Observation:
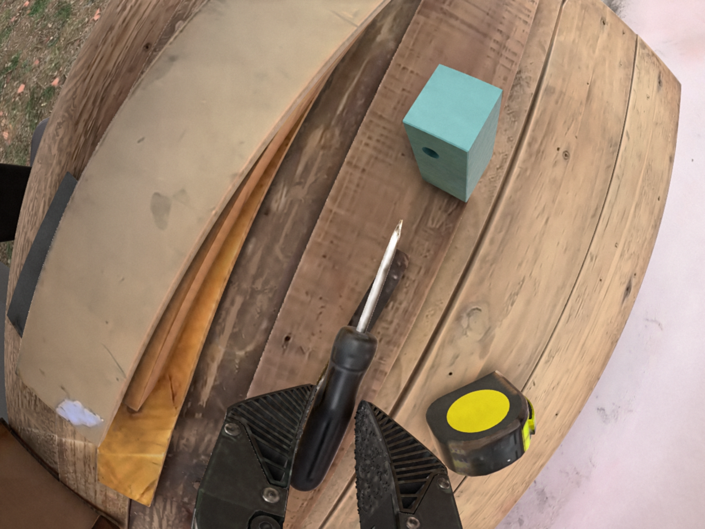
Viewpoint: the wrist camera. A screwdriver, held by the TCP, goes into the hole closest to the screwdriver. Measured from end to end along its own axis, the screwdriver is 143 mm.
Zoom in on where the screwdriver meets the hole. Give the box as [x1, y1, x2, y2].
[290, 100, 480, 290]
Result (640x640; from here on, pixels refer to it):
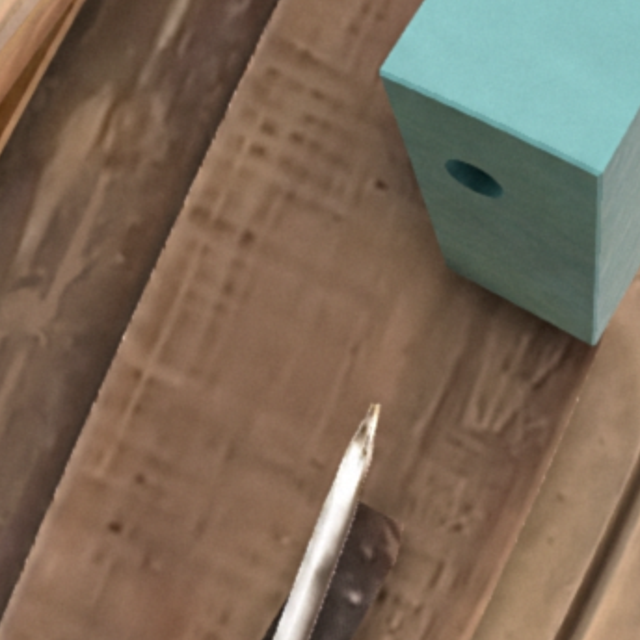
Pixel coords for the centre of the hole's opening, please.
(473,178)
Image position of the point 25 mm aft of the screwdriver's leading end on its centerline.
(310,584)
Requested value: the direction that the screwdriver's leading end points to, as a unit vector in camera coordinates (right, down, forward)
[0.35, -0.94, -0.01]
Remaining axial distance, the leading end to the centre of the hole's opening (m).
0.0340 m
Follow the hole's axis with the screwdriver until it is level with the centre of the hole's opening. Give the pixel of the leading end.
(504,191)
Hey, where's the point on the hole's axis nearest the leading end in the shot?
(346,388)
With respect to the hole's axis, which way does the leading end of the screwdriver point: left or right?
left
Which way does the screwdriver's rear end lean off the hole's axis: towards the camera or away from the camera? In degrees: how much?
towards, 3.2 degrees
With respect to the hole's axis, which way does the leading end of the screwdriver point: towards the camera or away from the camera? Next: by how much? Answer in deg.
away, 3.2 degrees
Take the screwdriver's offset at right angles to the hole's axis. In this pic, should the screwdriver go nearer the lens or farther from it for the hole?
Farther
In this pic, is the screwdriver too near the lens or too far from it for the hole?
Too near
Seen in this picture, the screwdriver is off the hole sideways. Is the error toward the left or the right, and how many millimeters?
Toward the right, 4.4 mm
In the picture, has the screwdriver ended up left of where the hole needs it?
No
